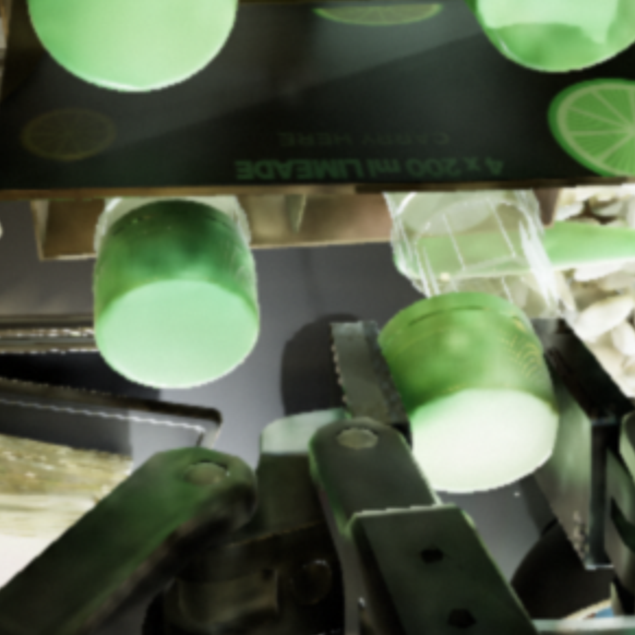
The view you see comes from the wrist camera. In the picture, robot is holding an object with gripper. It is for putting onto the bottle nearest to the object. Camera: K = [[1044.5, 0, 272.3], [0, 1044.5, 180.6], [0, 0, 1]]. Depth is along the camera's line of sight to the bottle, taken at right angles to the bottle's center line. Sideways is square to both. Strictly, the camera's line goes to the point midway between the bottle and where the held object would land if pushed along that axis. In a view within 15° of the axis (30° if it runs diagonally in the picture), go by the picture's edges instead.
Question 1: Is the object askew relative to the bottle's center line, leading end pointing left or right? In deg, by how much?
4° right
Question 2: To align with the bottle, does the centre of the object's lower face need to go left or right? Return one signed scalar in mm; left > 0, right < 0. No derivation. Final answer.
-8.8
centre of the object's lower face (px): (453, 349)
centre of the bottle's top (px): (496, 303)
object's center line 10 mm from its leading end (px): (465, 399)
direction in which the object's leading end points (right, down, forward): [-0.05, -0.62, 0.79]
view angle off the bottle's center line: 47°
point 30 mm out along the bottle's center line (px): (558, 454)
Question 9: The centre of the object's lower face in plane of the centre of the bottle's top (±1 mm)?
no
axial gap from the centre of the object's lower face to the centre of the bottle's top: 6.6 mm
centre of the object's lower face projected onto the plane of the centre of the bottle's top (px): (443, 319)
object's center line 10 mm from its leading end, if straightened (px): (470, 398)
